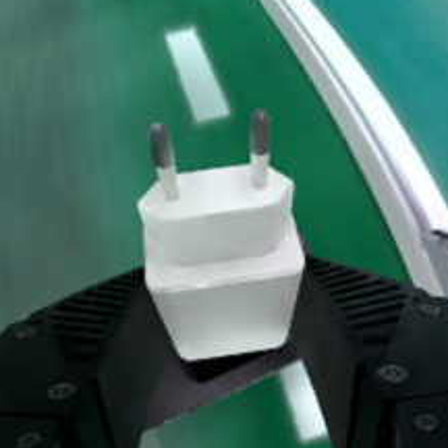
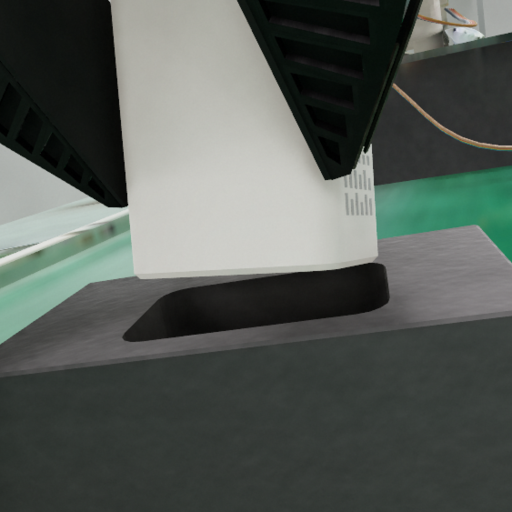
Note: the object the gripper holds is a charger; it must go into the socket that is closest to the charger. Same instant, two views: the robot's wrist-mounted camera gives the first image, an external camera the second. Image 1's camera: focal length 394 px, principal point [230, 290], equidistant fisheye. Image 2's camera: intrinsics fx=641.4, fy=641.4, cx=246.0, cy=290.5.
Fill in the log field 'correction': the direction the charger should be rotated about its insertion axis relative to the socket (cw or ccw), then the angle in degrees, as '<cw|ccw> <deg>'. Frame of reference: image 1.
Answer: ccw 17
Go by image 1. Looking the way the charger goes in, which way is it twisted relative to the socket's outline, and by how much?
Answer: Clockwise, 17°
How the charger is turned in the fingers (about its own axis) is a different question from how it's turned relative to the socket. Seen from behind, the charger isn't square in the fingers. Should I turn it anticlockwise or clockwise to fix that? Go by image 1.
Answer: clockwise
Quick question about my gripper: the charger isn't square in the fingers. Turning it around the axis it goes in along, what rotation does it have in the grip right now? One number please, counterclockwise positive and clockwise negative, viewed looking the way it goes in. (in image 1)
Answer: 6°
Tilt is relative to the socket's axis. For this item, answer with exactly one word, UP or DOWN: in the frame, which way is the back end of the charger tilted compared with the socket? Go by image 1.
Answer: UP
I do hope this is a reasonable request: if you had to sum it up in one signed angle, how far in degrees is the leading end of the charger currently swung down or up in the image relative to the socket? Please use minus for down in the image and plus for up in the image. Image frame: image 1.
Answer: -12°
